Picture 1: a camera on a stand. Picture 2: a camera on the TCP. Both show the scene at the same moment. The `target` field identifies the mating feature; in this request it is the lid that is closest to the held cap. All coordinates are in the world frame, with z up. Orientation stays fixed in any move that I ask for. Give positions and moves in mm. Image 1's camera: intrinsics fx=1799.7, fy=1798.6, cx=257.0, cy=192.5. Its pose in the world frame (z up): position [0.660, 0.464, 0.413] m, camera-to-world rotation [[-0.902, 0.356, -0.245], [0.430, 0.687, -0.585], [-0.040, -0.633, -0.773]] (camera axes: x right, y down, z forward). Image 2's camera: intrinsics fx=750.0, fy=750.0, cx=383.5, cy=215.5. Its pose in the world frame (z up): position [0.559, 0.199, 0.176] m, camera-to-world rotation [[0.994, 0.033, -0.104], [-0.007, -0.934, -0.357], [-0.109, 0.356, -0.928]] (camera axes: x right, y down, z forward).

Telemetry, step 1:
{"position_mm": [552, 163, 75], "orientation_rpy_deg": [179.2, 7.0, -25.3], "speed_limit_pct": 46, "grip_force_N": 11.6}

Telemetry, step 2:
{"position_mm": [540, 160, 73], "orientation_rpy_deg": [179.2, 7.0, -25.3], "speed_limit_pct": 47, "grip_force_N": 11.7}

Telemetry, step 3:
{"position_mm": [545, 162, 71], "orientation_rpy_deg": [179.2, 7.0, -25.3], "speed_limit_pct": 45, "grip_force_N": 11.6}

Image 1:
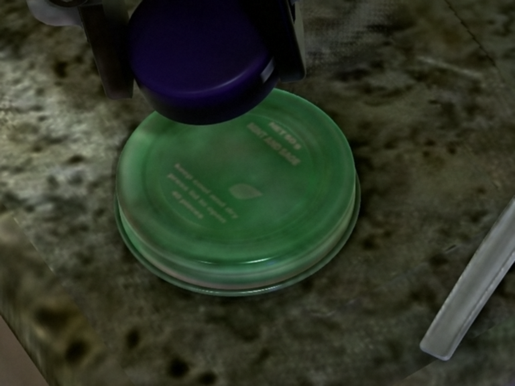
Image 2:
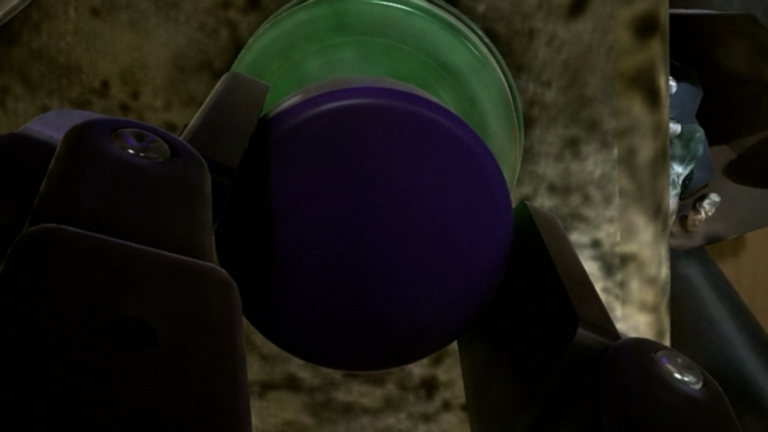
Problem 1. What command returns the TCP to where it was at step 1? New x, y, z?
[552, 163, 75]
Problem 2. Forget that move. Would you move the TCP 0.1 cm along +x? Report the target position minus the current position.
[1, 0, 0]
